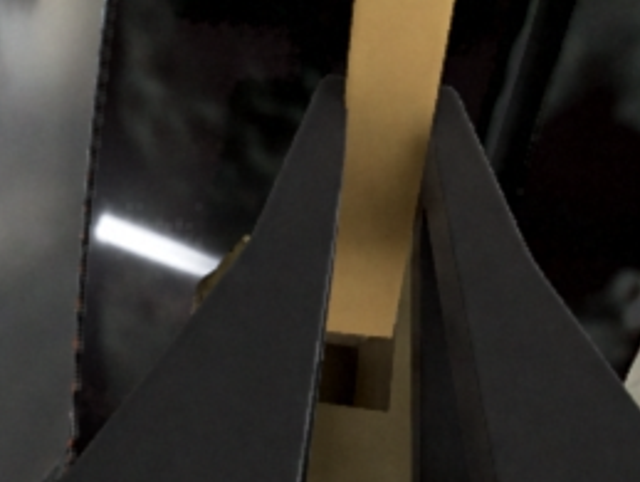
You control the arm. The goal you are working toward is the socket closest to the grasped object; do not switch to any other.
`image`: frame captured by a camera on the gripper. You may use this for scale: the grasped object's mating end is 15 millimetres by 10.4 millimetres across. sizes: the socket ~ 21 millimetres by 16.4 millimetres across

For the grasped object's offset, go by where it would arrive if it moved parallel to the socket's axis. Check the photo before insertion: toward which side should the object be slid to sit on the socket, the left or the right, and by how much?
The right, 1.8 mm

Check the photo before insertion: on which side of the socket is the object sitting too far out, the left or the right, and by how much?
The left, 1.8 mm

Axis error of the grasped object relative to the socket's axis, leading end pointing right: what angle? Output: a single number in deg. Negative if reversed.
+8

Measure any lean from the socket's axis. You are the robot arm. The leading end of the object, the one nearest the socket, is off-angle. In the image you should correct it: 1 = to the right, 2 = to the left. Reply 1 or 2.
2

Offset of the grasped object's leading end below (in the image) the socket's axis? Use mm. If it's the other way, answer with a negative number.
-3.7

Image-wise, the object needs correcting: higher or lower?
Lower

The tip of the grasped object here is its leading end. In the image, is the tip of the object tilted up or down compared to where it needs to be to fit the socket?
down

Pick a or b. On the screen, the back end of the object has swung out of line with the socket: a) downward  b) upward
b

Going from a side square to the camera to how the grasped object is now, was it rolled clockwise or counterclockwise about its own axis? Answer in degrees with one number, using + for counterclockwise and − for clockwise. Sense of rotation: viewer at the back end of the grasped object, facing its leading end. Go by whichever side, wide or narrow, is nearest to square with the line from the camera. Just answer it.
+2
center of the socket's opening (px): (347, 348)
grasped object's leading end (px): (361, 294)
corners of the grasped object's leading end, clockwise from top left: (333, 252), (397, 260), (391, 337), (323, 330)
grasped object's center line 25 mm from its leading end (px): (375, 194)
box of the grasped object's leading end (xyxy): [323, 252, 397, 337]
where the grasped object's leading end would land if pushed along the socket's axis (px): (338, 327)
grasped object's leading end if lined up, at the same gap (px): (371, 317)
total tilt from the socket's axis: 17 degrees
